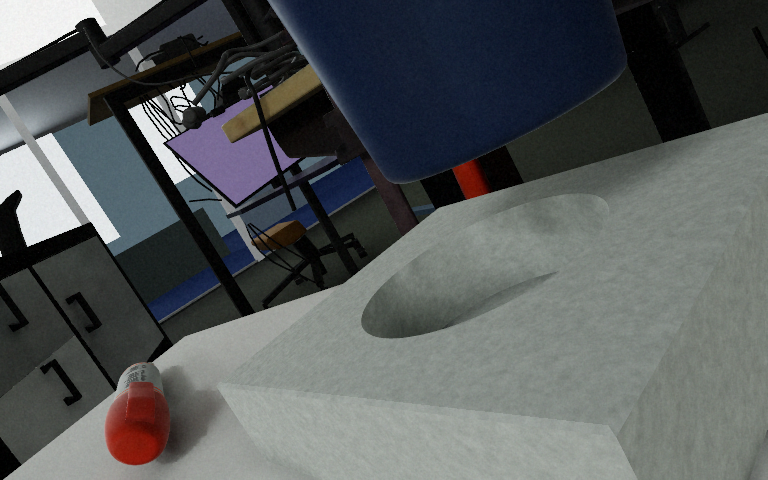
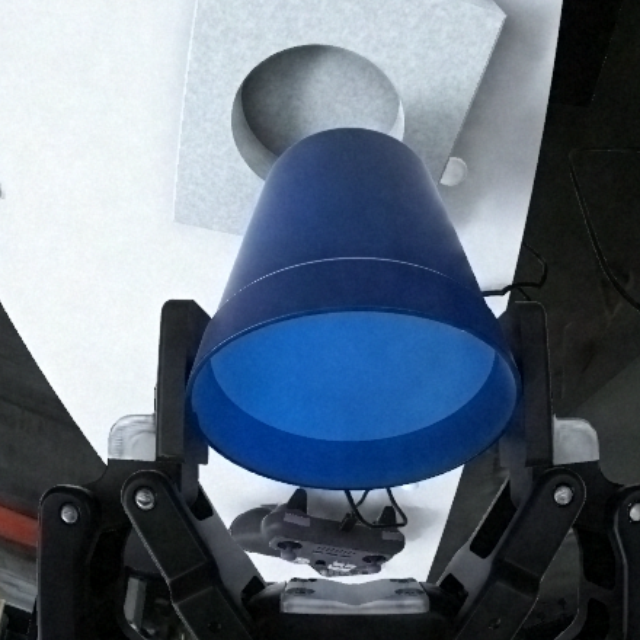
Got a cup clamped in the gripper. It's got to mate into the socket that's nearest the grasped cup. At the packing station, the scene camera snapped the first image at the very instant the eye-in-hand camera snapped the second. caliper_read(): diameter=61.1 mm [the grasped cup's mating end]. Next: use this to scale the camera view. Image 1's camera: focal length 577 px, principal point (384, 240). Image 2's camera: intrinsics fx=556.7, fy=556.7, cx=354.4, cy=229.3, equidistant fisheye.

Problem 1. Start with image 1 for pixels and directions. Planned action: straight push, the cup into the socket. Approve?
No. Shift the cup 18.5 mm left and 3.3 mm toward the camera. Then slide it straight in.
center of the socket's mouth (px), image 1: (476, 259)
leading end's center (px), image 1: (502, 127)
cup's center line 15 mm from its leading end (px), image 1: (473, 66)
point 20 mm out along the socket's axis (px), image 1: (437, 184)
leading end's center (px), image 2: (349, 199)
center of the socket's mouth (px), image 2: (317, 126)
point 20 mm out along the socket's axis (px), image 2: (313, 155)
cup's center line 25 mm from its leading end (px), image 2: (350, 248)
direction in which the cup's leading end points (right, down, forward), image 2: [-0.02, -0.63, 0.78]
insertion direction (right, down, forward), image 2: [0.00, -0.62, 0.79]
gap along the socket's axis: 24.1 mm
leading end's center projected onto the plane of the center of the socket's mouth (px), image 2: (349, 162)
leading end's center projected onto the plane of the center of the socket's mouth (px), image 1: (547, 220)
